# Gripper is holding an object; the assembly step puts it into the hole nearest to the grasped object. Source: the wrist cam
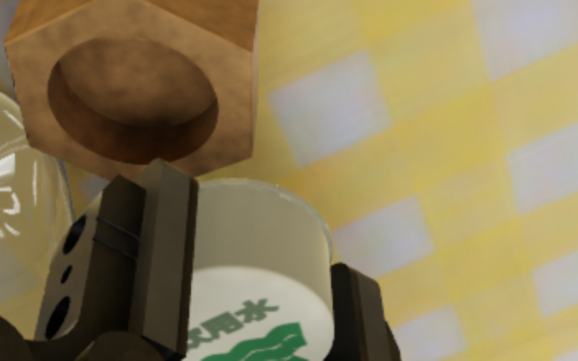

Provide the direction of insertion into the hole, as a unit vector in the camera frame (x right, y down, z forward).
[0.12, -0.76, 0.64]
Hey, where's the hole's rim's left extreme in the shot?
(46, 89)
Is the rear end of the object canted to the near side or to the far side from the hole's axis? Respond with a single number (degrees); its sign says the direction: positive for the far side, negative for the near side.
-4.0
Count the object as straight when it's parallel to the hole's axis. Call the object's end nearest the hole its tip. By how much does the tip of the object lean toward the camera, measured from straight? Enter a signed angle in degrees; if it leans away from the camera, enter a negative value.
-4.0°
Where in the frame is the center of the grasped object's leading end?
(237, 246)
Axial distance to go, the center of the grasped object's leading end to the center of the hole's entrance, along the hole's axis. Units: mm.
31.1 mm
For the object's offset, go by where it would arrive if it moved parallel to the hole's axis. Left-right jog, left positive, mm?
22.4 mm
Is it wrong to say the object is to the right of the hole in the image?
No
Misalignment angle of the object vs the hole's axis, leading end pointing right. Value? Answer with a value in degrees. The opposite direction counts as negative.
-2.1
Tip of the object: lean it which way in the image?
Right
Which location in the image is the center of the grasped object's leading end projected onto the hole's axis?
(103, 231)
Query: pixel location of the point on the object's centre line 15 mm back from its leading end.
(233, 317)
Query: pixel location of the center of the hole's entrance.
(132, 104)
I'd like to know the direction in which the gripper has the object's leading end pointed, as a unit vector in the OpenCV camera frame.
[0.08, -0.72, 0.69]
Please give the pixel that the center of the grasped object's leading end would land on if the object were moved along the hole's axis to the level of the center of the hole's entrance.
(251, 117)
